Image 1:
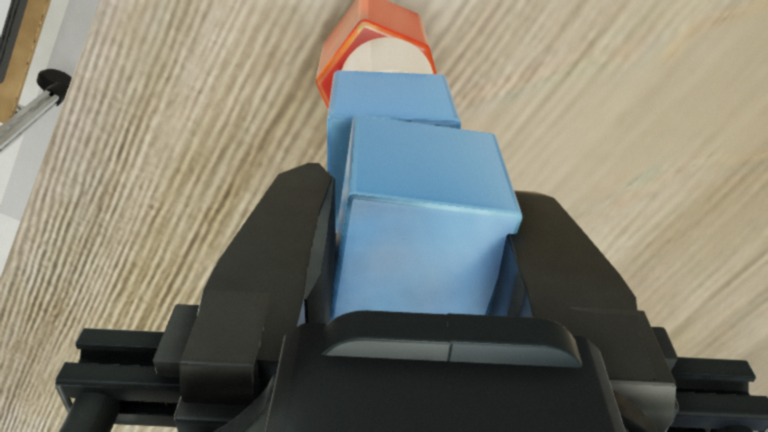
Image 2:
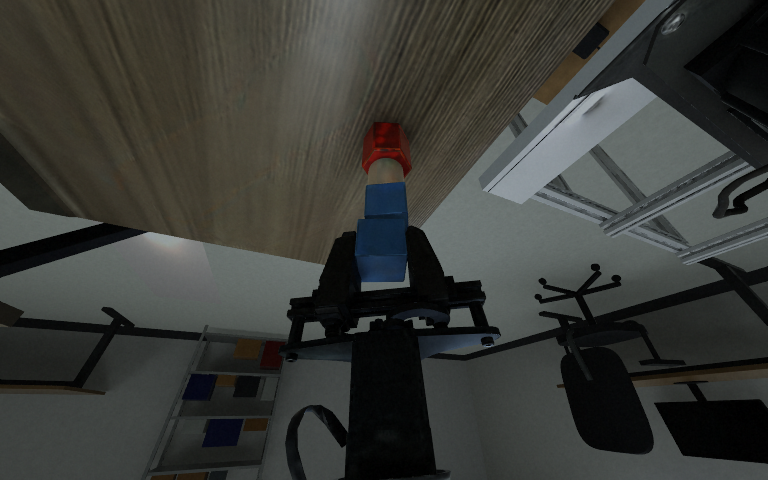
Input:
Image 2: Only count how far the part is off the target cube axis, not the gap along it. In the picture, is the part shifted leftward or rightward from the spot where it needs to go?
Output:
It's shifted leftward.
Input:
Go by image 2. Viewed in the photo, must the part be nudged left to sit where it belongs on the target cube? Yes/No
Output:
No
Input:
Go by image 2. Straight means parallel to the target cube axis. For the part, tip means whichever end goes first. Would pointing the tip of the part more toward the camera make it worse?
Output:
No
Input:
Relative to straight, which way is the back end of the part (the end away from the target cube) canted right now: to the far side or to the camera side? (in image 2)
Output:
Camera side
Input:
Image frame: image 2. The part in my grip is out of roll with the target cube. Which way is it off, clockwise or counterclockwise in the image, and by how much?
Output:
Clockwise, by 6°.
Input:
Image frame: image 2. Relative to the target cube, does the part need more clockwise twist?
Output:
No.
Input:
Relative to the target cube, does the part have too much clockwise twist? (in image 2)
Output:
Yes.
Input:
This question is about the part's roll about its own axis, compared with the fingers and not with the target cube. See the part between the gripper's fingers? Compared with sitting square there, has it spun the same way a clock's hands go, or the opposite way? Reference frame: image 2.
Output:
It has spun the same way as a clock's hands, by 7°.
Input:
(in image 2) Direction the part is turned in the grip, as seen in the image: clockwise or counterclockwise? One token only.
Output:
clockwise
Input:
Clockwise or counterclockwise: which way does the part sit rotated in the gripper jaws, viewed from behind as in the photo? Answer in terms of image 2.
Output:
Clockwise
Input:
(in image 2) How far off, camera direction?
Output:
1.4 mm too far from the camera.
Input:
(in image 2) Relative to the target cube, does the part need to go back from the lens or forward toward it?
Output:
Forward toward the lens, 1.4 mm.
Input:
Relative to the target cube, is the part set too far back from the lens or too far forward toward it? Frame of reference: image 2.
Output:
Too far back from the lens, 1.4 mm.
